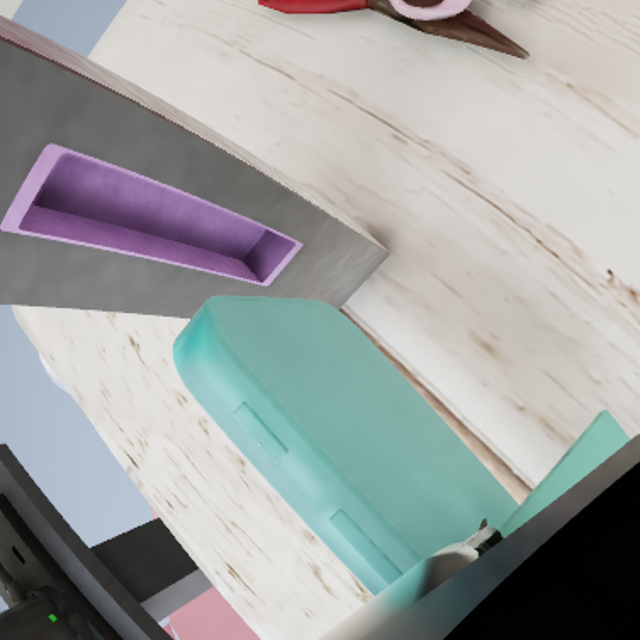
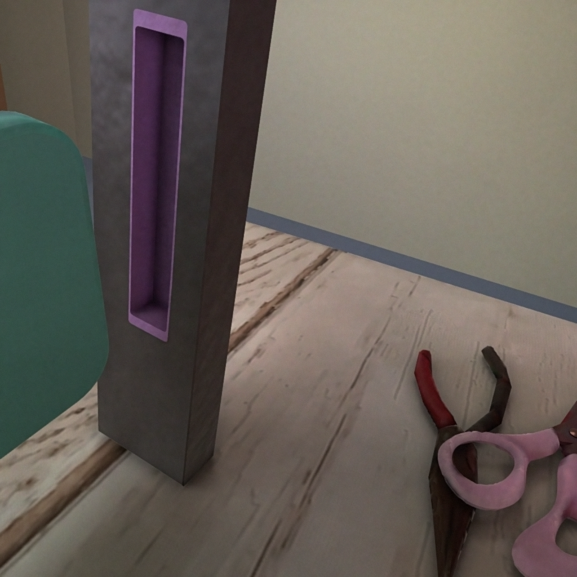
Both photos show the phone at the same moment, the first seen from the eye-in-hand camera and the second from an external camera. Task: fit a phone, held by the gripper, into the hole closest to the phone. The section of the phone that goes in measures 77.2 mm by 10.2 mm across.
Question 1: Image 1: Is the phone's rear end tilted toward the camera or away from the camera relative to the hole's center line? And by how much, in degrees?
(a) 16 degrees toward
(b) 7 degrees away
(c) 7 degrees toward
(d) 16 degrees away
b
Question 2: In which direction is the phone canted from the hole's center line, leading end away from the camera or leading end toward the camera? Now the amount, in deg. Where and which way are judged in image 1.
Toward, 7 degrees
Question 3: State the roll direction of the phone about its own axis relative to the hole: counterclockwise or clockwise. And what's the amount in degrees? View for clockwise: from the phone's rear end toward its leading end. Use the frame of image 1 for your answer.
0 degrees
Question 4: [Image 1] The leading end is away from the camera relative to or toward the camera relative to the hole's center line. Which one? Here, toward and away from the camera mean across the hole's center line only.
Away
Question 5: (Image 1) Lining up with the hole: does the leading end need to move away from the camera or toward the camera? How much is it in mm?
Toward, 13.0 mm
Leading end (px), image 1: (263, 312)
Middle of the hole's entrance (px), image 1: (190, 233)
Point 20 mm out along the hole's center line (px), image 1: (246, 294)
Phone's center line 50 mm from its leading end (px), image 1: (421, 484)
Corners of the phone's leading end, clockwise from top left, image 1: (203, 292), (325, 298), (300, 325), (167, 336)
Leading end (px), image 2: (86, 259)
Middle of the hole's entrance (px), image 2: (153, 199)
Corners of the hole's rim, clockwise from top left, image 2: (135, 24), (185, 38), (167, 333), (130, 313)
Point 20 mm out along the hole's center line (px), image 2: (94, 219)
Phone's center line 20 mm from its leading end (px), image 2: (14, 296)
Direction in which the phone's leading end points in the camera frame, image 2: [0.54, -0.46, 0.70]
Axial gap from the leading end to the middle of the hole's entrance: 19.5 mm
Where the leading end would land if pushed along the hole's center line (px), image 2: (141, 235)
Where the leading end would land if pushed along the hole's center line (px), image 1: (212, 256)
